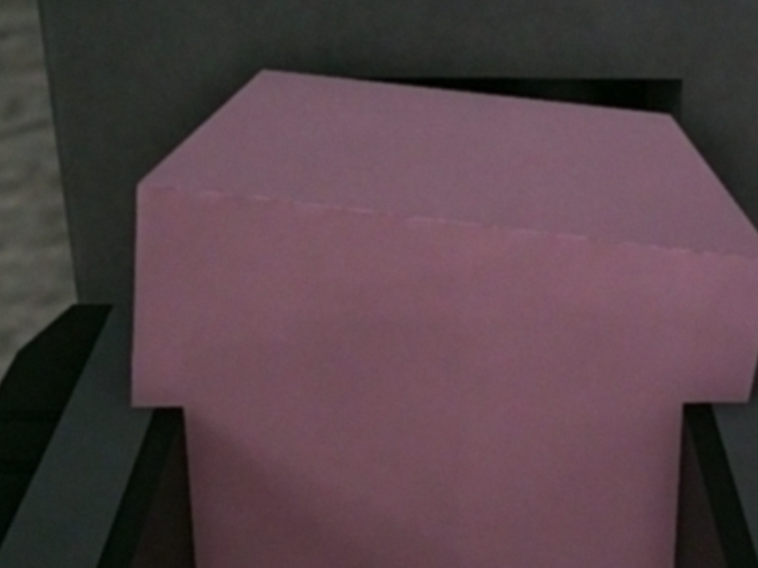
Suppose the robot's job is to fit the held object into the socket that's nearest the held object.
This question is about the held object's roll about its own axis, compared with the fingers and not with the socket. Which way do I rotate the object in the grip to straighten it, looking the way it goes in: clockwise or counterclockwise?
counterclockwise
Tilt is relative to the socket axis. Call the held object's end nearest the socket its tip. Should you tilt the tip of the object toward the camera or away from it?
toward
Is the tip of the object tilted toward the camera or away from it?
away
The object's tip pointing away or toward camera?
away
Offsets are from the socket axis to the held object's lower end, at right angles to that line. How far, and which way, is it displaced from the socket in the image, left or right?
2.8 mm left
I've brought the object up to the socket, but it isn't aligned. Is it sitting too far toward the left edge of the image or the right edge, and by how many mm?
The left edge, 2.8 mm
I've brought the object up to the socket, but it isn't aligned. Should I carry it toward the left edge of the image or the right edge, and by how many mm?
The right edge, 2.8 mm
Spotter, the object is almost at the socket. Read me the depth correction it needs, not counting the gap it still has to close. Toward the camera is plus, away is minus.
-0.7 mm
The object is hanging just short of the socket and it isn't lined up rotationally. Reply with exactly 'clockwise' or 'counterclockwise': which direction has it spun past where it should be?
clockwise
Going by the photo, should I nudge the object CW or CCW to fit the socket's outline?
Nudge it 7° CCW.
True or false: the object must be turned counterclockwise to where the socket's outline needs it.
True
